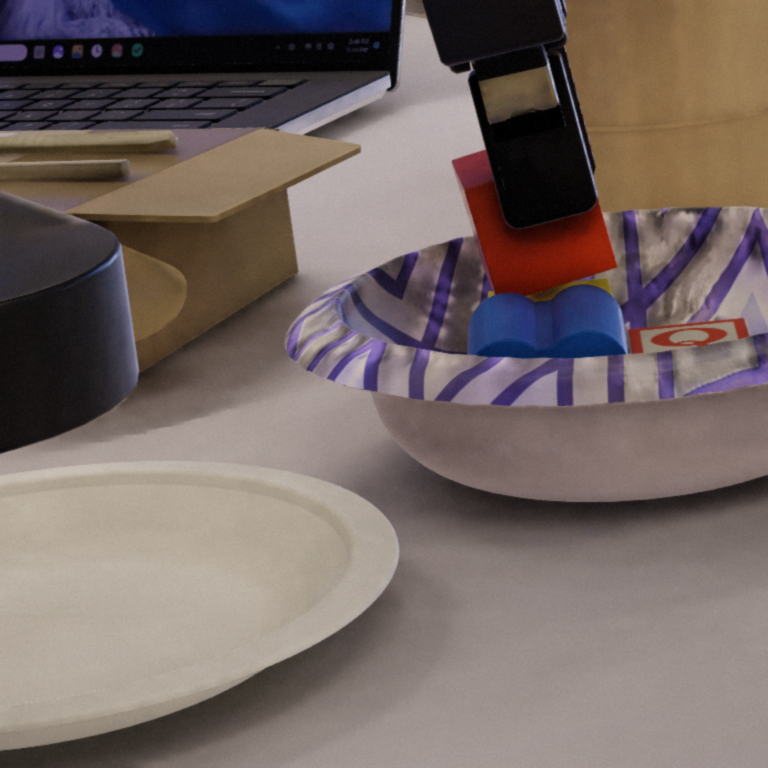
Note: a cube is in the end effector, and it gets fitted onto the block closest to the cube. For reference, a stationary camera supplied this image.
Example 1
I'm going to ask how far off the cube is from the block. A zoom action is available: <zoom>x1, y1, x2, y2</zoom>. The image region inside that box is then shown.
<zoom>430, 200, 660, 430</zoom>
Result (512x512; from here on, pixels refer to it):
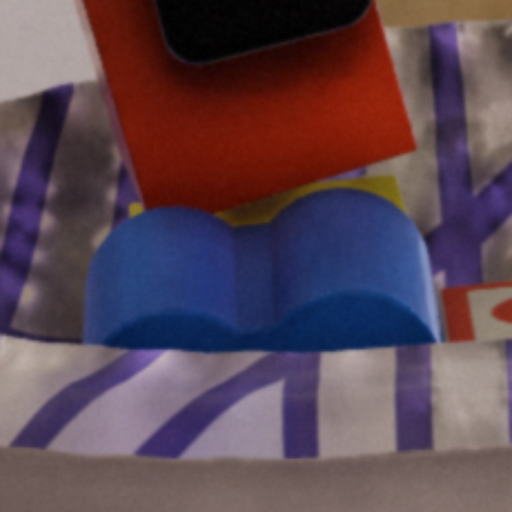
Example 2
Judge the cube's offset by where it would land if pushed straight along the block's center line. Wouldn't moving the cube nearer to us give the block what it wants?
Yes
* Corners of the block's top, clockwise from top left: (126, 201), (396, 170), (417, 241), (136, 272)
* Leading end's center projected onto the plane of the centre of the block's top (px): (272, 210)
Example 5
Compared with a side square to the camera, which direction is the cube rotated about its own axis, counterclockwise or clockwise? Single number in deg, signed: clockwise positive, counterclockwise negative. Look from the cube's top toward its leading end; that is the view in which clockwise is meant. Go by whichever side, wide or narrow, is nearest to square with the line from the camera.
-3
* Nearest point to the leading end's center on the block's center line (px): (263, 164)
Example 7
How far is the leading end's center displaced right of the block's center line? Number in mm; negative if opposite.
+0.5
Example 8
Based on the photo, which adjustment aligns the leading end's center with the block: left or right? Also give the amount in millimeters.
0.5 mm left
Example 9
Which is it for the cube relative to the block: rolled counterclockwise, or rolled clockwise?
Counterclockwise
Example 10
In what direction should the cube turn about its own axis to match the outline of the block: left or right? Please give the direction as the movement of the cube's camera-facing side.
Left
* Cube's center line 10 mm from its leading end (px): (241, 67)
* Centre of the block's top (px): (269, 220)
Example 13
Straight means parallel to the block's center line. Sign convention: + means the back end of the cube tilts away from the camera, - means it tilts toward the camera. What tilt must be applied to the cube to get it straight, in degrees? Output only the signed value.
+3
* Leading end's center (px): (267, 154)
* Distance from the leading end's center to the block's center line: 4.0 mm
